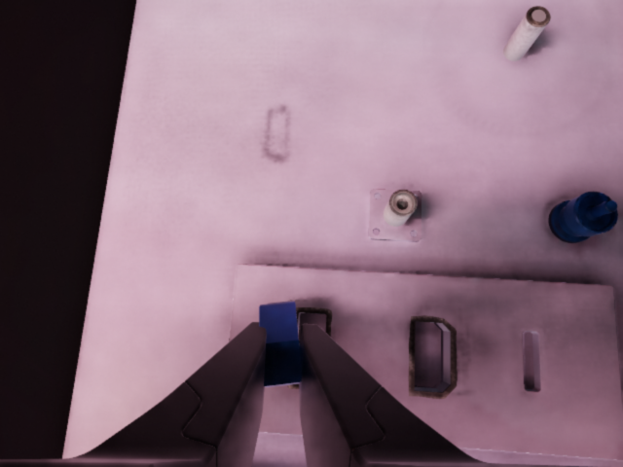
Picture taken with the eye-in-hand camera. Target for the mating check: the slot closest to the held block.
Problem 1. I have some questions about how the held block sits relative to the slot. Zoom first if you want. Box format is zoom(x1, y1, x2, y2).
zoom(210, 240, 370, 400)
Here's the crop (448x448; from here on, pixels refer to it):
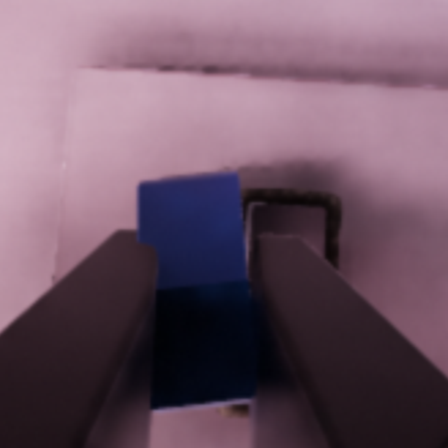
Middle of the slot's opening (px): (281, 301)
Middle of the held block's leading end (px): (199, 262)
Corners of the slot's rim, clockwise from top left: (247, 201), (327, 206), (316, 405), (233, 399)
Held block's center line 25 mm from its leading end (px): (198, 339)
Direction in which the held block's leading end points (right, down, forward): [-0.07, -0.02, 1.00]
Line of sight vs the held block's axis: 14°

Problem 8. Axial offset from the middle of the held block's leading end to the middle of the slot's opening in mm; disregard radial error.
Unclear from nearly end-on: about 2 to 17 mm. A look from the side would settle it.
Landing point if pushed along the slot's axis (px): (207, 260)

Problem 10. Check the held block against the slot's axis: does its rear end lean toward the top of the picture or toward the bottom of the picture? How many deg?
Down, 13°

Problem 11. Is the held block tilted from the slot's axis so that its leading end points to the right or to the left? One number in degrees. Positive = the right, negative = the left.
-6

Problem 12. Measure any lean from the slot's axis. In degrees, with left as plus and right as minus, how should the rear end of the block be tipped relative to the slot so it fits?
+6°

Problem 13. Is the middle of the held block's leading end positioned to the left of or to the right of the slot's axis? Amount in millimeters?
Left, 8 mm

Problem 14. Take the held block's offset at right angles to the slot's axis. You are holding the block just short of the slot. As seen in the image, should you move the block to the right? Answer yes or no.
Yes

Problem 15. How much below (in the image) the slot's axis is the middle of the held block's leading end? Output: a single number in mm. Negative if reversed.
-4

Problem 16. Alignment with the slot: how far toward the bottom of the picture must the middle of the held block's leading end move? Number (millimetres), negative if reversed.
+4

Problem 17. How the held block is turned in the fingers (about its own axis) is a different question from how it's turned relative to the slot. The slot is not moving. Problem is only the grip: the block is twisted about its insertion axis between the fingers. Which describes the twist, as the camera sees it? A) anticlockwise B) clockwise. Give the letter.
A

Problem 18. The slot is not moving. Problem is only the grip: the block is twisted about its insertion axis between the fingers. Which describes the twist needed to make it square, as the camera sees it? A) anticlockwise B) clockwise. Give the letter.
B

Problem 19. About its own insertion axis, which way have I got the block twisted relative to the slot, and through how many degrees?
Counterclockwise, through 9 degrees.

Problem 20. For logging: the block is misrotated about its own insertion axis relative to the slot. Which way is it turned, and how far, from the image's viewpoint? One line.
counterclockwise 9 degrees
